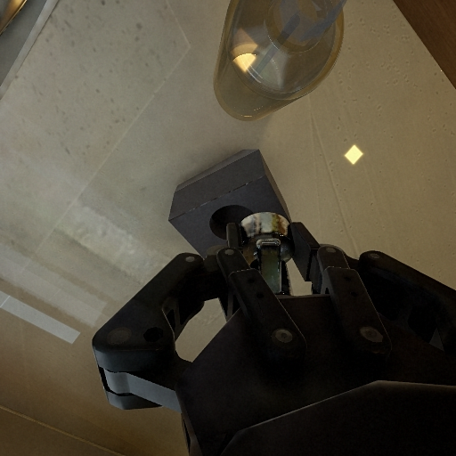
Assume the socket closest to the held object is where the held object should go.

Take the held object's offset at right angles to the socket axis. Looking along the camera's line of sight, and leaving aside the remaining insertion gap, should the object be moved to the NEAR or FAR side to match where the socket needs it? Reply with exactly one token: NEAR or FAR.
FAR
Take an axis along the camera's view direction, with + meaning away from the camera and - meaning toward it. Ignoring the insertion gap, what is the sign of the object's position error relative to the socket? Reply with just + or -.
-
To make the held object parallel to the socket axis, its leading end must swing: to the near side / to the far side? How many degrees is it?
4 degrees to the far side
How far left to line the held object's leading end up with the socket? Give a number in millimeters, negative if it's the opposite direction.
21
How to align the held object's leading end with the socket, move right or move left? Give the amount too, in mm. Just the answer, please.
21 mm left
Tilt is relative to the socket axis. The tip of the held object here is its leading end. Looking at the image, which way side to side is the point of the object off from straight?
Right
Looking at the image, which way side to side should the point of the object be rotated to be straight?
Left
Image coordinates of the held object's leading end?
(263, 230)
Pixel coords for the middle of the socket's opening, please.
(233, 223)
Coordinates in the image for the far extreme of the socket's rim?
(236, 240)
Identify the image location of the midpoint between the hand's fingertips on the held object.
(263, 234)
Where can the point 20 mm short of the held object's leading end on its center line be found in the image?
(265, 254)
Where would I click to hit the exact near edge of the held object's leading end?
(261, 211)
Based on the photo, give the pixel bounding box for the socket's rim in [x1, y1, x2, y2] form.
[209, 204, 256, 240]
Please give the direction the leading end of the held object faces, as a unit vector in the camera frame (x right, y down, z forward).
[0.01, -0.72, 0.69]
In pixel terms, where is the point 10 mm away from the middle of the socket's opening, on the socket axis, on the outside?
(233, 232)
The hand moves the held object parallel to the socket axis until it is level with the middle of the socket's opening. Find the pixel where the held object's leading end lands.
(258, 208)
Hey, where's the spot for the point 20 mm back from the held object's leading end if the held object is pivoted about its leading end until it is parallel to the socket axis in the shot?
(267, 252)
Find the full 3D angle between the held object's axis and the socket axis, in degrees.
5
